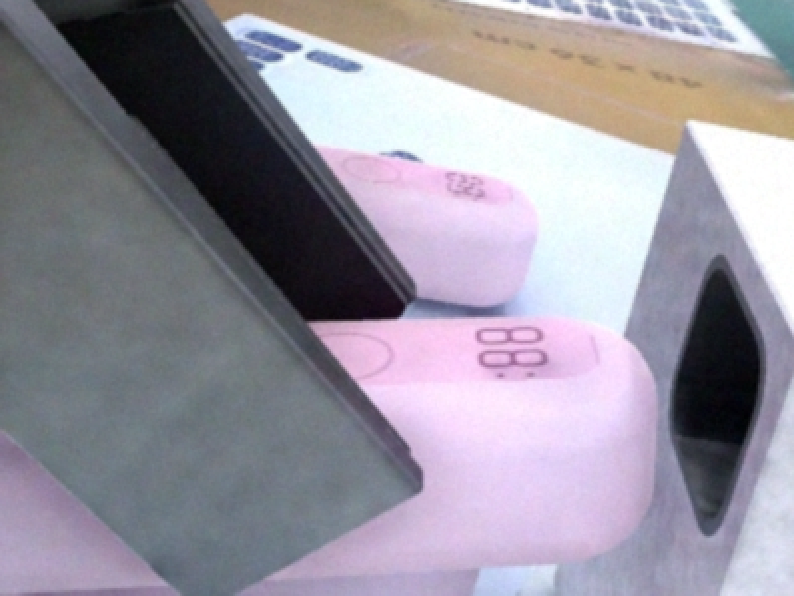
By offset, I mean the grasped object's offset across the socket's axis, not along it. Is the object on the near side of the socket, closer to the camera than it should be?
No
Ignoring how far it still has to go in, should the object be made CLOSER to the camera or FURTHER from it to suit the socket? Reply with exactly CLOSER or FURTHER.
CLOSER
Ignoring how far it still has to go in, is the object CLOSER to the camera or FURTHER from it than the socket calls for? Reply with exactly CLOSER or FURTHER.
FURTHER
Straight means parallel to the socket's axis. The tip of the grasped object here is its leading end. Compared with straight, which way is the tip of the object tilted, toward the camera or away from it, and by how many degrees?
Toward the camera, 6°
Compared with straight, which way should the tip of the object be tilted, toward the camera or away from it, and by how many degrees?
Away from the camera, 6°
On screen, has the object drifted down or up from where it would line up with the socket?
Down
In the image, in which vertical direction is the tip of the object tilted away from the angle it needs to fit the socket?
Up
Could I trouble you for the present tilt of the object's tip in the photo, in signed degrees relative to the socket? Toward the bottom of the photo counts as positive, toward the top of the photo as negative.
-11°
